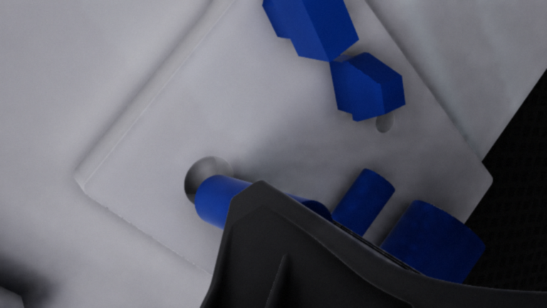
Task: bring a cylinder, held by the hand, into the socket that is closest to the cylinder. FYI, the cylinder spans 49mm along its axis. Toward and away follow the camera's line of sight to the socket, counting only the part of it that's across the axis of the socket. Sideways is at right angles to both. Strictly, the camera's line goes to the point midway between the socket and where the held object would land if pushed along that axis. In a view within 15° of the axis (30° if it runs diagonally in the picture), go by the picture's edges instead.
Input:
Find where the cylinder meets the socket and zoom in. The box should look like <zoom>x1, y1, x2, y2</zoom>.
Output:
<zoom>150, 130, 300, 280</zoom>
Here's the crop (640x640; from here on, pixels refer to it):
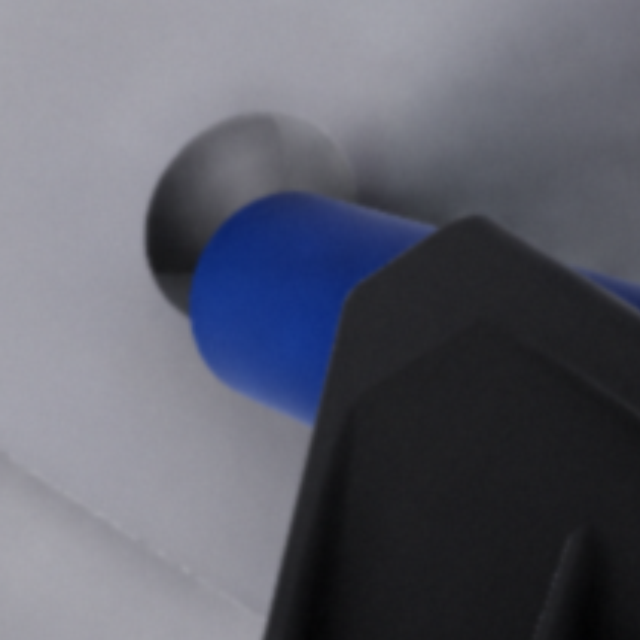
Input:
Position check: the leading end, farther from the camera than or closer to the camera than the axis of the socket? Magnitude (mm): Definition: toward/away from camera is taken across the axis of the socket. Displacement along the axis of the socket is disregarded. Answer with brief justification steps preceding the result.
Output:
Leading end at (285, 296), socket at (253, 222)
Gap along the axis ≈ 3.7 mm
Pushed straight in, it lands at (264, 280)
Its miss has a component of 43.8 px farther from the camera
Scale that way ≈ 11.46 px/mm
Offset = 43.8 / 11.46 = 3.8 mm
Answer: farther, 3.8 mm
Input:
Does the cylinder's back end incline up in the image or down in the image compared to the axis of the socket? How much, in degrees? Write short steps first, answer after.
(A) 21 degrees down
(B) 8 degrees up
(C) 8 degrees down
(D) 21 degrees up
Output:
Leading end at (285, 296)
10 mm back along its center line: (349, 319)
If it were straight, that would be at (345, 341)
The difference has a component of 20.4 px up in the image
At about 14.3 px/mm, that's 20.4 / 14.3 = 1.4 mm
Its back end leans asin(1.4 / 10) = 8° that way, so its leading end points down in the image
Answer: B
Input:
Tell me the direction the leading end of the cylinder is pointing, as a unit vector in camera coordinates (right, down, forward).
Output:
[-0.54, -0.10, 0.84]
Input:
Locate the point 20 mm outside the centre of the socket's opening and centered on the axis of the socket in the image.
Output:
(376, 310)
